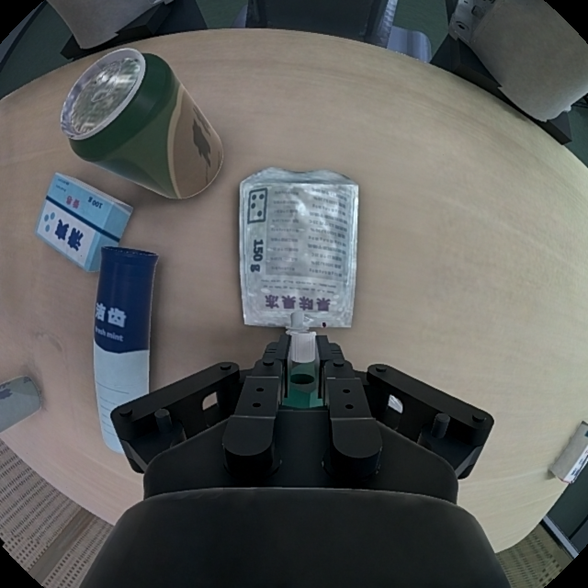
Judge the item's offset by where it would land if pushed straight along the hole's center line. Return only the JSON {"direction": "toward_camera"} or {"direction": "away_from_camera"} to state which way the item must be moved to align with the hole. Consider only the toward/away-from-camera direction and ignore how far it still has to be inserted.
{"direction": "away_from_camera"}
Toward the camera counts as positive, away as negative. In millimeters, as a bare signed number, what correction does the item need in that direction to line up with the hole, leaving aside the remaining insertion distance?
-3.5
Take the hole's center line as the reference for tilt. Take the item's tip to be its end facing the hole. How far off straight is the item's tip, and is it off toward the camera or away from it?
10°, toward the camera
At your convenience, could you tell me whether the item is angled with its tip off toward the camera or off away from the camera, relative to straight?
Toward
